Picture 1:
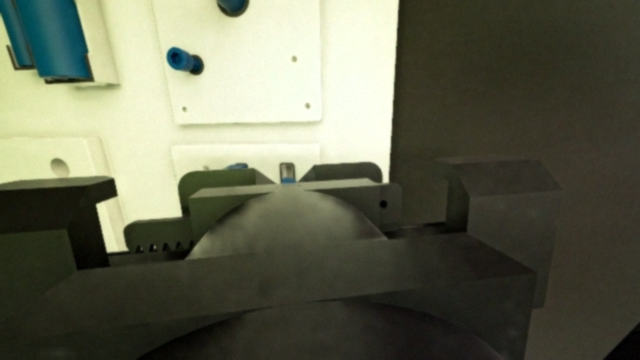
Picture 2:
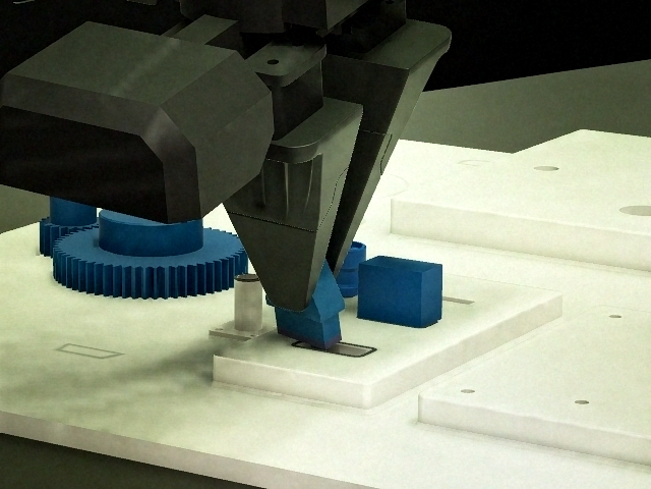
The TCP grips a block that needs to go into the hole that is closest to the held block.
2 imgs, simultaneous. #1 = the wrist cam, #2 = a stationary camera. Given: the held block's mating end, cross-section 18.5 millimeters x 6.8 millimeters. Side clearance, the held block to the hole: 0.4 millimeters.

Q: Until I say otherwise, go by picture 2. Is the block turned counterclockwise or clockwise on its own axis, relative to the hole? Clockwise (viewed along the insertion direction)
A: Clockwise
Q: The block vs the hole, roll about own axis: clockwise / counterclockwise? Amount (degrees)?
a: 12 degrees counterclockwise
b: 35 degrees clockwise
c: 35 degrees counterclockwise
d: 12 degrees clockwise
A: d
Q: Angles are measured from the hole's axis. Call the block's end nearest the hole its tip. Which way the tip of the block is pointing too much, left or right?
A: It points too much to the right.
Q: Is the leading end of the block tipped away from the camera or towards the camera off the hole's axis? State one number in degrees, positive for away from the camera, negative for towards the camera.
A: 13
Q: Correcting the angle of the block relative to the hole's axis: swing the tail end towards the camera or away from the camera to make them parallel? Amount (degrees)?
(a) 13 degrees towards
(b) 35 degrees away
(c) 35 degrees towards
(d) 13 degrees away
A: d
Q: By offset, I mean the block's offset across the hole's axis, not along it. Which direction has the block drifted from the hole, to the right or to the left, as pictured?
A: It has drifted to the left.
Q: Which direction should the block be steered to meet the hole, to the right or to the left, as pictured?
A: It should be steered to the right.
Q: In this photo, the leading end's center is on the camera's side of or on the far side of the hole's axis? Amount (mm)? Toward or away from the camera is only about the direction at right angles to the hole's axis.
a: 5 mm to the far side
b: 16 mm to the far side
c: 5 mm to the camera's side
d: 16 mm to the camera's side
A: a
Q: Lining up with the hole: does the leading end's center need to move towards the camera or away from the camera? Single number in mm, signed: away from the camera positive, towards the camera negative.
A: -5
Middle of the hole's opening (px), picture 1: x=287, y=178
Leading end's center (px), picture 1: x=287, y=189
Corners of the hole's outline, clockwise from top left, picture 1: x=281, y=165, x=291, y=165, x=293, y=190, x=283, y=190
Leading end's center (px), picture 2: x=309, y=336
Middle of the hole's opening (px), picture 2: x=334, y=347
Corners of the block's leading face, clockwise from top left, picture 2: x=277, y=333, x=294, y=323, x=342, y=339, x=325, y=350
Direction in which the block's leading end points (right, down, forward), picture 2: [0.11, 0.89, 0.44]
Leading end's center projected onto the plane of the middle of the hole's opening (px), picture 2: x=309, y=342
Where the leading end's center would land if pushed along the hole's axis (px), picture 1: x=287, y=188
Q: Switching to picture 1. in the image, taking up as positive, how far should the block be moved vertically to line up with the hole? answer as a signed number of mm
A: +8 mm
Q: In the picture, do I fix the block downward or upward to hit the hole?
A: Fix it upward in the picture.
